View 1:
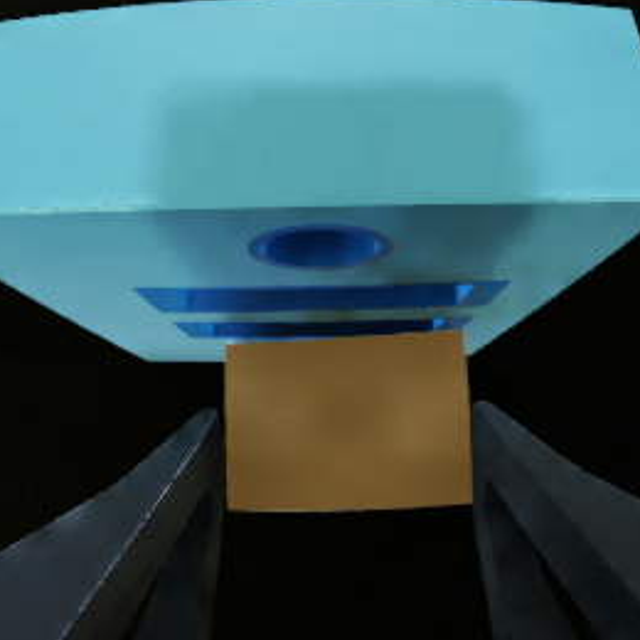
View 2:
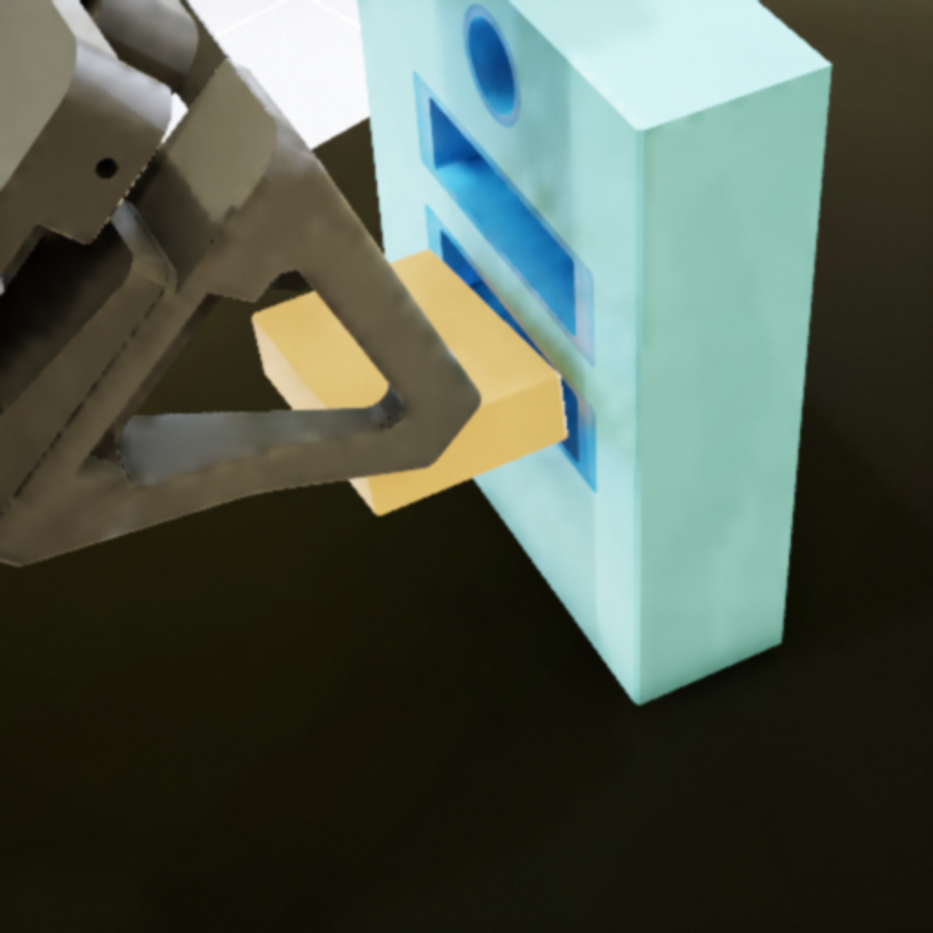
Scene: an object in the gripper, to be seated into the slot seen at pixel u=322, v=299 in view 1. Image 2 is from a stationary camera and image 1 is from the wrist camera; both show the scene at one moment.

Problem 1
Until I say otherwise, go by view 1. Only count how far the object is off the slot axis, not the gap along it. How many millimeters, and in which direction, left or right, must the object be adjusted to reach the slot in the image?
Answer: 4.1 mm, left
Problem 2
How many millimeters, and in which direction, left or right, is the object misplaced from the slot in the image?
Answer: 4.1 mm, right
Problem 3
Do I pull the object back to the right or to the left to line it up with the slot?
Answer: left
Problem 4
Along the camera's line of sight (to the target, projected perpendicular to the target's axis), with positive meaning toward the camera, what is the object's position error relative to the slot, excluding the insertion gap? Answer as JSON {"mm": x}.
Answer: {"mm": -21.8}
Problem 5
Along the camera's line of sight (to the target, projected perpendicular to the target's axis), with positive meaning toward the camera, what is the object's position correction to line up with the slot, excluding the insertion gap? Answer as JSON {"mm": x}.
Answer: {"mm": 21.8}
